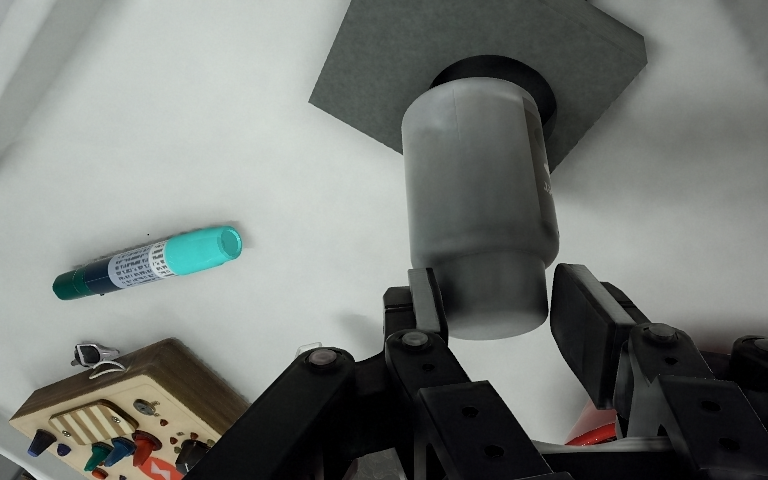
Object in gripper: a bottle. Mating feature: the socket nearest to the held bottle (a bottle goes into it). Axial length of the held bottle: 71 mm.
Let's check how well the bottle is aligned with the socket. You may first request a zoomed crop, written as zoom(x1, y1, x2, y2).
zoom(240, 0, 700, 460)
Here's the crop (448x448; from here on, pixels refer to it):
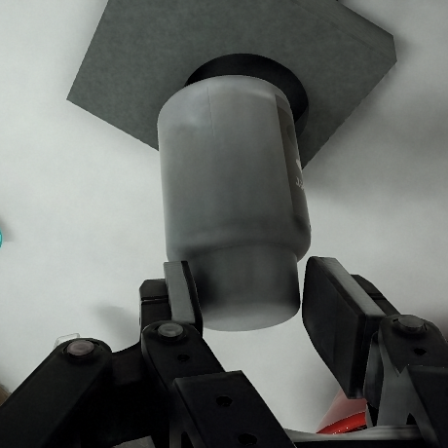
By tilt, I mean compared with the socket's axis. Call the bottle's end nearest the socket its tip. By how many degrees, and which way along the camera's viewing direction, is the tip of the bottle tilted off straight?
20° toward the camera
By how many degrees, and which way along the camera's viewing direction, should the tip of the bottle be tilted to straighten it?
20° away from the camera
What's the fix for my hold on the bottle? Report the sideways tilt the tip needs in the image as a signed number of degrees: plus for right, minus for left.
18°
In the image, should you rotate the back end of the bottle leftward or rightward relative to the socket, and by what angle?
Leftward, 18°
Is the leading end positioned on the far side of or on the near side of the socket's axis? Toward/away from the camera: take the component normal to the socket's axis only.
near side
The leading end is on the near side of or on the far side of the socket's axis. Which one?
near side
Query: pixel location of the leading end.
(222, 114)
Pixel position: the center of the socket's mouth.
(242, 110)
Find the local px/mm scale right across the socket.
2.9
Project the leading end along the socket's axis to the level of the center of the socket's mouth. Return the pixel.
(226, 100)
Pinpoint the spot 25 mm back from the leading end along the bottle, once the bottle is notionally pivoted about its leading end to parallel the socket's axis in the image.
(210, 154)
